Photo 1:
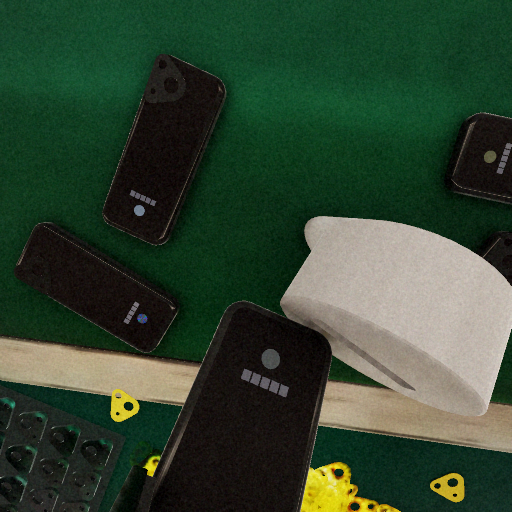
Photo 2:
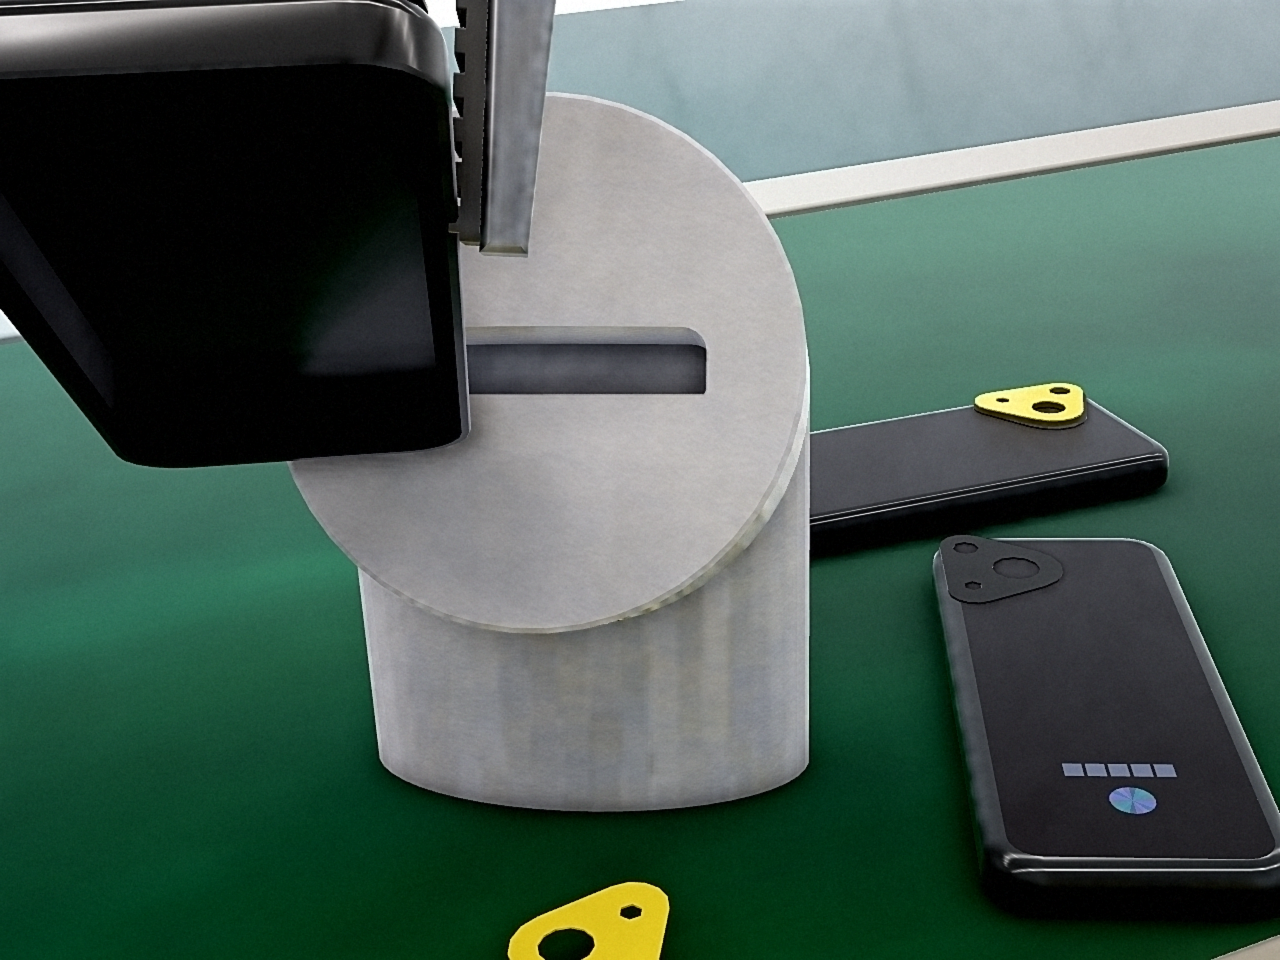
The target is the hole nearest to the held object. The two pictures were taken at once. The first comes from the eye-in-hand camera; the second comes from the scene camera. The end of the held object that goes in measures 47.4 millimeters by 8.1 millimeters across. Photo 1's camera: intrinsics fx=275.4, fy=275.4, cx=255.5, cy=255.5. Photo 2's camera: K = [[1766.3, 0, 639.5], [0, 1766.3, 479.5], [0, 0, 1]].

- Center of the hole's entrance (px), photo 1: (362,354)
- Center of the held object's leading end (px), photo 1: (282,317)
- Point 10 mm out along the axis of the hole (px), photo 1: (351,377)
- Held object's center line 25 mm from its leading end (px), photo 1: (263,378)
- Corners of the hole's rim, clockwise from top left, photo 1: (308,318), (318,318), (420,392), (402,386)
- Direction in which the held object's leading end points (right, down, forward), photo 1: [0.34, -0.80, 0.49]
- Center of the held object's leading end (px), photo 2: (300,435)
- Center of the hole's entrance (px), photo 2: (532,360)
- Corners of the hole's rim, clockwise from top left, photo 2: (363,326), (706,325), (706,394), (362,394)
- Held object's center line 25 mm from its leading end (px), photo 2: (278,380)
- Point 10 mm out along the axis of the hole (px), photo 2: (520,351)
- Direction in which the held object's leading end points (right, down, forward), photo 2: [-0.08, 0.25, 0.96]
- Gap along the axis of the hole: 5 mm
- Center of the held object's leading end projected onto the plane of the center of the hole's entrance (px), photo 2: (309,437)
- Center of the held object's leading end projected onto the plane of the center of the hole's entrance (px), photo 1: (288,308)
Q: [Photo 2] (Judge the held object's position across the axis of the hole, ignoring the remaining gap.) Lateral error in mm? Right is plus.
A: -32 mm
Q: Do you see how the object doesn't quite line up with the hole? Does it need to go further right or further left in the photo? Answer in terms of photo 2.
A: It needs to go further right.
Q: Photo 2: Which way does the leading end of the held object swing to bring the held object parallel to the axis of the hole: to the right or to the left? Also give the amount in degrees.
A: Right, 11°
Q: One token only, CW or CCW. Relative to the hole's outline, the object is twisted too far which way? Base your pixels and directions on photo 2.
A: CCW
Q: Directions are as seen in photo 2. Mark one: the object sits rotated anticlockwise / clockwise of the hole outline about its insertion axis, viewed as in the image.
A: anticlockwise
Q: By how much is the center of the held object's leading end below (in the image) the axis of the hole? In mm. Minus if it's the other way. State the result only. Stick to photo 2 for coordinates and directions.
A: 11
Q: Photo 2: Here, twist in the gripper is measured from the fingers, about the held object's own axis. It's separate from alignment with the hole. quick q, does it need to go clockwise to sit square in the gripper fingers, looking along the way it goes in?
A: yes
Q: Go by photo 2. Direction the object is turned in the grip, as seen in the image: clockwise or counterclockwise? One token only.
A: counterclockwise
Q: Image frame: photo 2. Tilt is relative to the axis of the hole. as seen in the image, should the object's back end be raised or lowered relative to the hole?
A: it should be lowered.
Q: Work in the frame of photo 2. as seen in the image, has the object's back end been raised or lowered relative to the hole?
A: it's been raised.
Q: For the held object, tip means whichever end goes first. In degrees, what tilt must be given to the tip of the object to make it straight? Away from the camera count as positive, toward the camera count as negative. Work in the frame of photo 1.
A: -7°
